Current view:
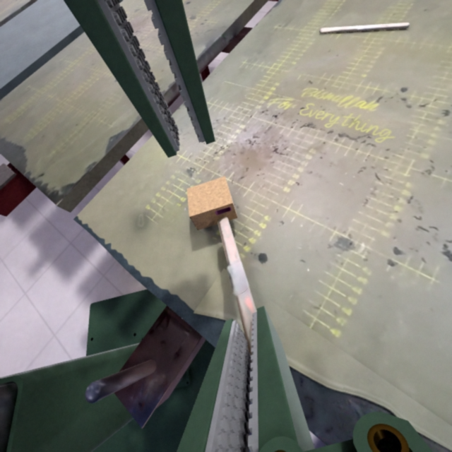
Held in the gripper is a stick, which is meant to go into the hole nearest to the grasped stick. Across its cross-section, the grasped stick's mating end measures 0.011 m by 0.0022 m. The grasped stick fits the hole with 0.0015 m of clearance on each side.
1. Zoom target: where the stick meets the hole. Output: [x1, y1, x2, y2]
[170, 190, 270, 290]
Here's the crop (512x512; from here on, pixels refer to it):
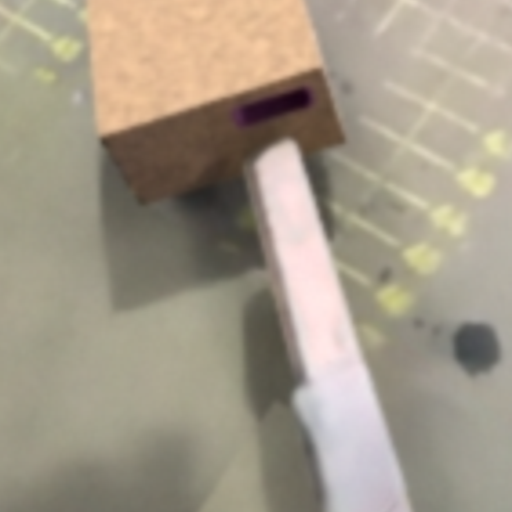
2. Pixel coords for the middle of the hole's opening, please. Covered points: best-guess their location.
[273, 107]
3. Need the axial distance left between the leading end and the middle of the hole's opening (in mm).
5.2 mm
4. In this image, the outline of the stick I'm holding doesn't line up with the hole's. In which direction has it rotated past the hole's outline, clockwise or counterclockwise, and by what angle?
Counterclockwise, 14°.
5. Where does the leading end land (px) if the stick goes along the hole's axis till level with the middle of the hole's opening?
[262, 127]
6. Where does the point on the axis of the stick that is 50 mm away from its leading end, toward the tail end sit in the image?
[325, 356]
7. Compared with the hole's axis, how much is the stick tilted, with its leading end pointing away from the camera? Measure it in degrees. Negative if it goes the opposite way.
6
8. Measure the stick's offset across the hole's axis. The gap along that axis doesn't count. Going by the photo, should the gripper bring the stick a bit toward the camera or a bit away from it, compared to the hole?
A bit toward the camera, 4.8 mm.
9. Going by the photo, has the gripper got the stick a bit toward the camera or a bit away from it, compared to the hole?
A bit away from the camera, 4.8 mm.
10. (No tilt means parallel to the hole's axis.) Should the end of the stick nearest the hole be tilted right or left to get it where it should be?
right
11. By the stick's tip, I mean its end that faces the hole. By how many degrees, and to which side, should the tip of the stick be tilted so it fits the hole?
2° to the right
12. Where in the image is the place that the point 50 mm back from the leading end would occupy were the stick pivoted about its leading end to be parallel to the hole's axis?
[320, 377]
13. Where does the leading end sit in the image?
[267, 147]
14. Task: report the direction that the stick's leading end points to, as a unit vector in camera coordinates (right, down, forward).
[-0.19, -0.67, 0.72]
